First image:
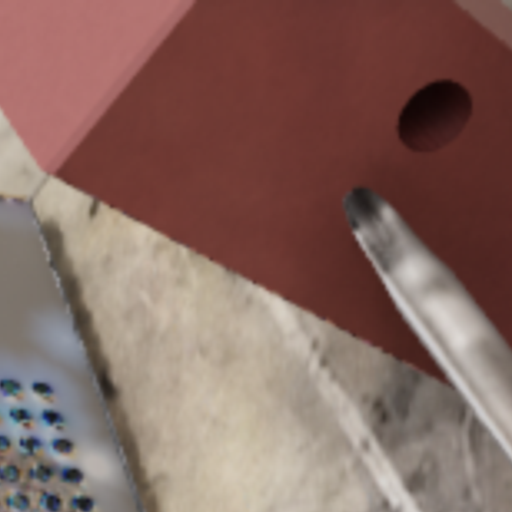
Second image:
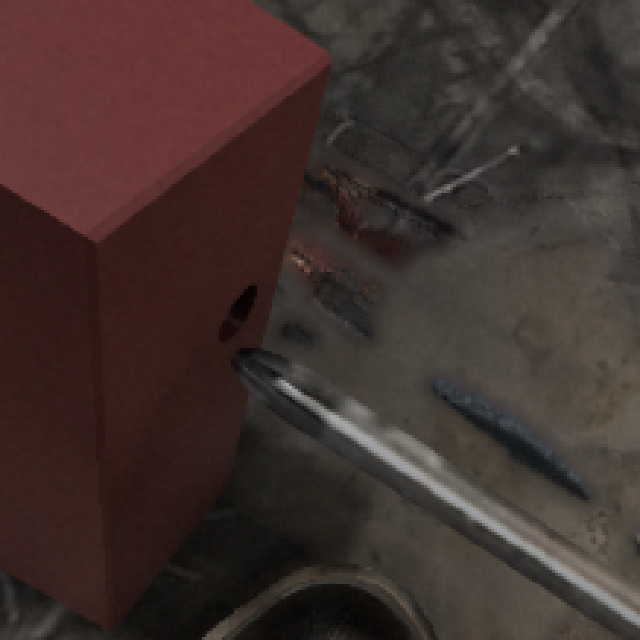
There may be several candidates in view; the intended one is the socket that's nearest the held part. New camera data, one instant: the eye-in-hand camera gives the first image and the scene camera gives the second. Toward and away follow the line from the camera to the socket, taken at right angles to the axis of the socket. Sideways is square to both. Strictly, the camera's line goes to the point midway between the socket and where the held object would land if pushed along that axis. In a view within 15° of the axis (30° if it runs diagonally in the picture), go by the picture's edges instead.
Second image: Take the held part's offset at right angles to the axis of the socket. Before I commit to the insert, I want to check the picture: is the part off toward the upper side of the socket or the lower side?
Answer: It's off toward the lower side in the picture.
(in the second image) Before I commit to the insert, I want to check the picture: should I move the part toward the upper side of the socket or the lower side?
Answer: Move it toward the upper side in the picture.
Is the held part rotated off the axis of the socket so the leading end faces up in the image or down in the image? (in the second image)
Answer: Up
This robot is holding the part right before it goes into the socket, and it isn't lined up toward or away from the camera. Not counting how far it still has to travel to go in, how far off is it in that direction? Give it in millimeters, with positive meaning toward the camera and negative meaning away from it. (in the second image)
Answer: +9.4 mm
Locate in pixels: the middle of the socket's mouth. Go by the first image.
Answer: [434, 116]
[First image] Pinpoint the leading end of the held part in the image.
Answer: [352, 192]
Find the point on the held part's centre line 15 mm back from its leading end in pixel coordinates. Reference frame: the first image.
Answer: [436, 307]
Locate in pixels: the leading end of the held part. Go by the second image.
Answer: [233, 353]
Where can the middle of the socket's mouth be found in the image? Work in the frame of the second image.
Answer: [238, 314]
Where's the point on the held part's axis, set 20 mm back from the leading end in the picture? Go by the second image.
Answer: [413, 471]
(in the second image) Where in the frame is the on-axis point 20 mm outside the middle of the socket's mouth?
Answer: [399, 414]
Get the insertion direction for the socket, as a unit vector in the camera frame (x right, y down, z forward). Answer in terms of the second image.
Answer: [-0.85, -0.53, -0.06]
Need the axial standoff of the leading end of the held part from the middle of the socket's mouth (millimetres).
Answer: 4.2
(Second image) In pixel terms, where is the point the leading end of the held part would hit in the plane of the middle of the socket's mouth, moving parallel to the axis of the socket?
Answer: [194, 329]
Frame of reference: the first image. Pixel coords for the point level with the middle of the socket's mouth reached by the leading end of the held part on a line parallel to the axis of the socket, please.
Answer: [329, 163]
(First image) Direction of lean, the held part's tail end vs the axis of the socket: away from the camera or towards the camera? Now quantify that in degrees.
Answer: 0.5° away
